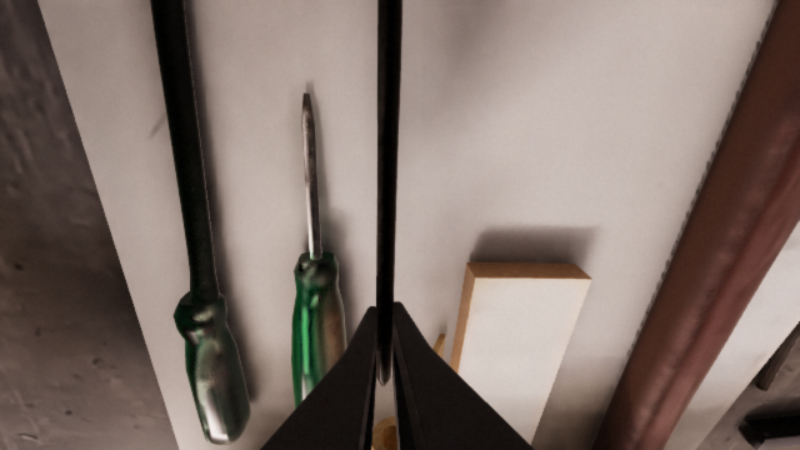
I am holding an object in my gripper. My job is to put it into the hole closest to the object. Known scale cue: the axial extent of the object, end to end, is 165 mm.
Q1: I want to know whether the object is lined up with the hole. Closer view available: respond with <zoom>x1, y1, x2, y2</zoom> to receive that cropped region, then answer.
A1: <zoom>290, 300, 440, 450</zoom>
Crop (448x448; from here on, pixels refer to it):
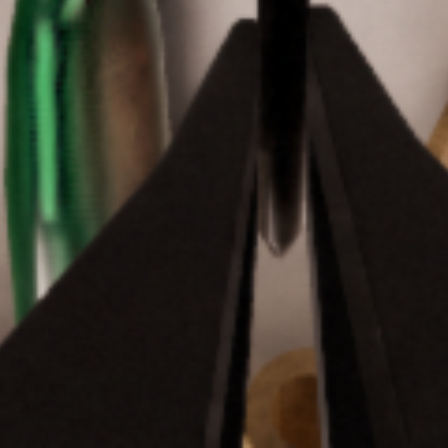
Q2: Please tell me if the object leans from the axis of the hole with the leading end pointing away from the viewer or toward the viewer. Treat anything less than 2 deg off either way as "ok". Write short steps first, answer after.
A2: Leading end at (279, 253)
30 mm back along its center line: (282, 62)
If it were straight, that would be at (283, 77)
The difference has a component of 16.4 px away from the viewer
At about 5.61 px/mm, that's 16.4 / 5.61 = 2.9 mm
Its tail end leans asin(2.9 / 30) = 6° that way, so its leading end points toward the viewer
Final answer: Toward
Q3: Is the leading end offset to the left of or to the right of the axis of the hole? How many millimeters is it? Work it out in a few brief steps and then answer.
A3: Leading end at (279, 253), hole at (306, 410)
Gap along the axis ≈ 21.9 mm
Pushed straight in, it lands at (277, 360)
Its miss has a component of 30.6 px to the left
Scale that way ≈ 7.08 px/mm
Offset = 30.6 / 7.08 = 4.3 mm
Final answer: Left, 4.3 mm
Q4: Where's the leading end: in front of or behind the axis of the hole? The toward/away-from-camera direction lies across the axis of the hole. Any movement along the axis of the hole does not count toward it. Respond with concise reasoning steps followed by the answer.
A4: Leading end at (279, 253), hole at (306, 410)
Gap along the axis ≈ 21.9 mm
Pushed straight in, it lands at (277, 360)
Its miss has a component of 49.3 px away from the viewer
Scale that way ≈ 7.26 px/mm
Offset = 49.3 / 7.26 = 6.8 mm
Final answer: Behind
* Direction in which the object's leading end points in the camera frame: [-0.03, 0.96, 0.29]
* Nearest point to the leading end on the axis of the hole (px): (311, 300)
